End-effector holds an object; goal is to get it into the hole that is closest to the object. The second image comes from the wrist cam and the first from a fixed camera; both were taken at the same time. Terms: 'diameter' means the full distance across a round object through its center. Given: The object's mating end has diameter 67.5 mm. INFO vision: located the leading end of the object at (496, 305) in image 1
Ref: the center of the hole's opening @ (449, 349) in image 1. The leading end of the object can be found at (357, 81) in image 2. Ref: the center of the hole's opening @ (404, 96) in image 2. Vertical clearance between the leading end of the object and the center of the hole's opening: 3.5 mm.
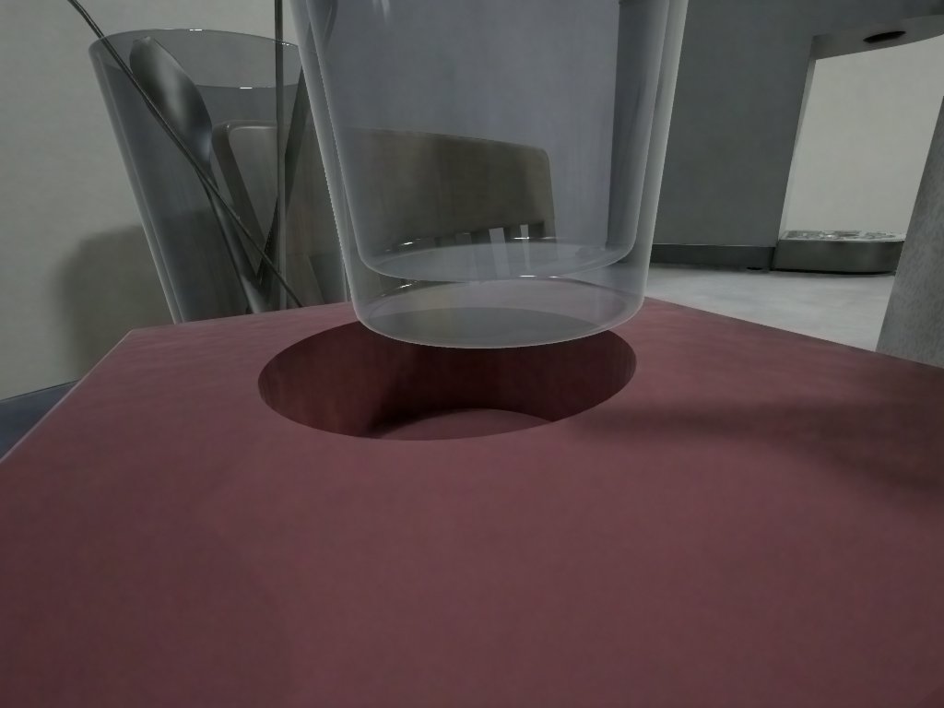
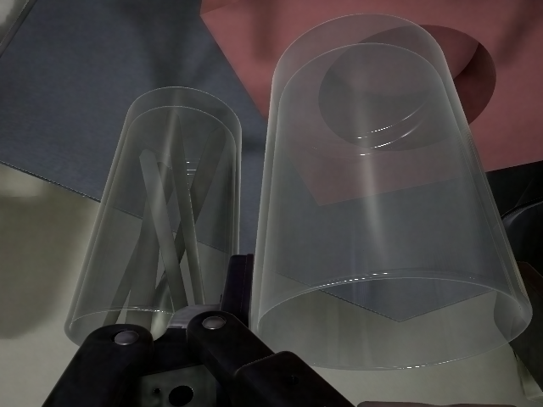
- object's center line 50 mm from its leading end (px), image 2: (369, 190)
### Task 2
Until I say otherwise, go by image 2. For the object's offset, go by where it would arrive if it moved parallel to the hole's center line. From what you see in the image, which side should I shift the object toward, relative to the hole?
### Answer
The right
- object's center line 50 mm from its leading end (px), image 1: (488, 56)
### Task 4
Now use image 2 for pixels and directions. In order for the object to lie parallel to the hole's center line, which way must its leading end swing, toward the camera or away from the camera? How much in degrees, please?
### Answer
away, 1 deg
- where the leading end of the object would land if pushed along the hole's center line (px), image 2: (356, 75)
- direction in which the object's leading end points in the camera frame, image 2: [0.01, -0.84, 0.54]
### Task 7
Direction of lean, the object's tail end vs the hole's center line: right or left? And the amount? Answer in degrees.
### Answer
right, 1 deg
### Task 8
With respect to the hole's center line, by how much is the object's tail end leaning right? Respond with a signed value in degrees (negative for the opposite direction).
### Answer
1
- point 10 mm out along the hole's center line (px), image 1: (446, 298)
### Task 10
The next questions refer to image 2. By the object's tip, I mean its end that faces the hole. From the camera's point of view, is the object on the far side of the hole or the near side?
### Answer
The near side
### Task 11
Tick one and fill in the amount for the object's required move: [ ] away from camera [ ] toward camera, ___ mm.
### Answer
Away from camera, 15.6 mm
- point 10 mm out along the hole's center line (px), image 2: (407, 115)
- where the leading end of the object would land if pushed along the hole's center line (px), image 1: (497, 319)
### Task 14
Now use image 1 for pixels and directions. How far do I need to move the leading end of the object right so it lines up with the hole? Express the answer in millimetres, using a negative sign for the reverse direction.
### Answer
-10.4
